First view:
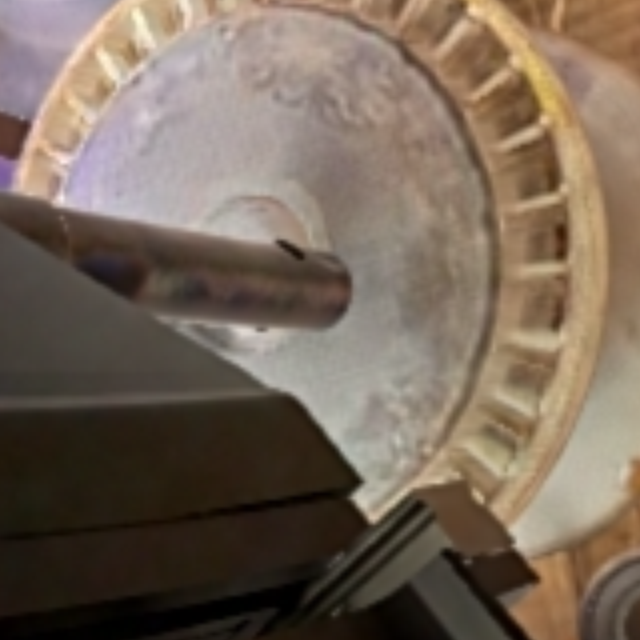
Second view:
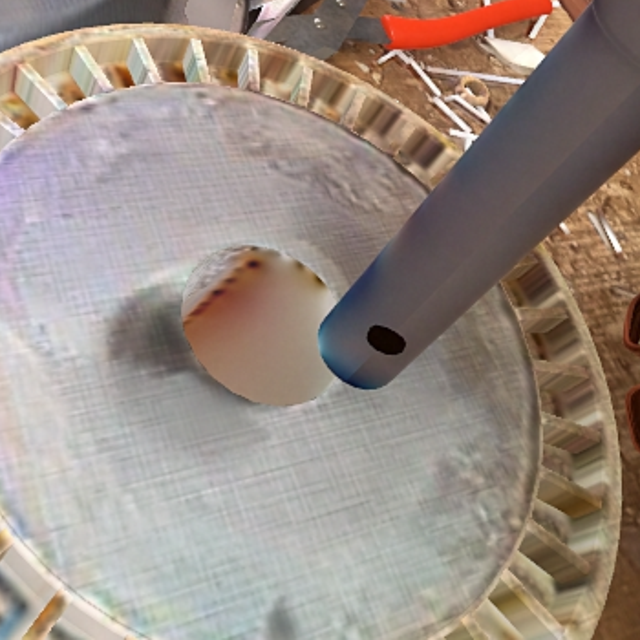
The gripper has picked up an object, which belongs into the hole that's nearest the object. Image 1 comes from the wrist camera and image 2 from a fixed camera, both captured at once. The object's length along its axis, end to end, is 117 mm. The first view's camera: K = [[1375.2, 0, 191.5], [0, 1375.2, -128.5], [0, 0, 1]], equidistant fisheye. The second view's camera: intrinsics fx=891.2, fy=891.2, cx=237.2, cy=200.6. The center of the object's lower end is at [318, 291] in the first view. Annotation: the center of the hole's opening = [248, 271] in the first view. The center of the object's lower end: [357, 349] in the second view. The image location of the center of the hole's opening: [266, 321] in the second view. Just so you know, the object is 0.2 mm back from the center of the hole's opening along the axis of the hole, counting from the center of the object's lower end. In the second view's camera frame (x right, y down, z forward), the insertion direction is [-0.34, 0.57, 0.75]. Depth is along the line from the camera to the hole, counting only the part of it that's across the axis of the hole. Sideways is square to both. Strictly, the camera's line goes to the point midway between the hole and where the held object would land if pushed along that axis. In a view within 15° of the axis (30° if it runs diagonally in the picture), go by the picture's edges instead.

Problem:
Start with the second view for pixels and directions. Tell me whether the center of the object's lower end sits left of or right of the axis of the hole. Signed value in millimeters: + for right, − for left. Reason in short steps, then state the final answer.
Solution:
Leading end at [357, 349], hole at [266, 321]
Gap along the axis ≈ 0.2 mm
Pushed straight in, it lands at [357, 349]
Its miss has a component of 86.3 px right
Scale that way ≈ 6.56 px/mm
Offset = 86.3 / 6.56 = 13.2 mm
=> 13.2

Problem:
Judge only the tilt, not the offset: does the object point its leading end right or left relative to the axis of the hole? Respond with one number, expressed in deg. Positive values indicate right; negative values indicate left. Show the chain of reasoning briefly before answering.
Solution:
Leading end at [357, 349]
50 mm back along its center line: [547, 150]
If it were straight, that would be at [552, 154]
The difference has a component of 6.6 px left
At about 9.0 px/mm, that's 6.6 / 9.0 = 0.7 mm
Its tail end leans asin(0.7 / 50) = 1° that way, so its leading end points right
=> 1

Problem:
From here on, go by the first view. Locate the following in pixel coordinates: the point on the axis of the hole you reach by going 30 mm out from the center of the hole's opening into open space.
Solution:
[137, 258]

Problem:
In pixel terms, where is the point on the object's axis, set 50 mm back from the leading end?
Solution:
[121, 267]

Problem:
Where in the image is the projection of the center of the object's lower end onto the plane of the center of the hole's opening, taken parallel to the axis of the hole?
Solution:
[319, 291]

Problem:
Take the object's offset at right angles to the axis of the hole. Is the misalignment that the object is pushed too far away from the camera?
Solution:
No
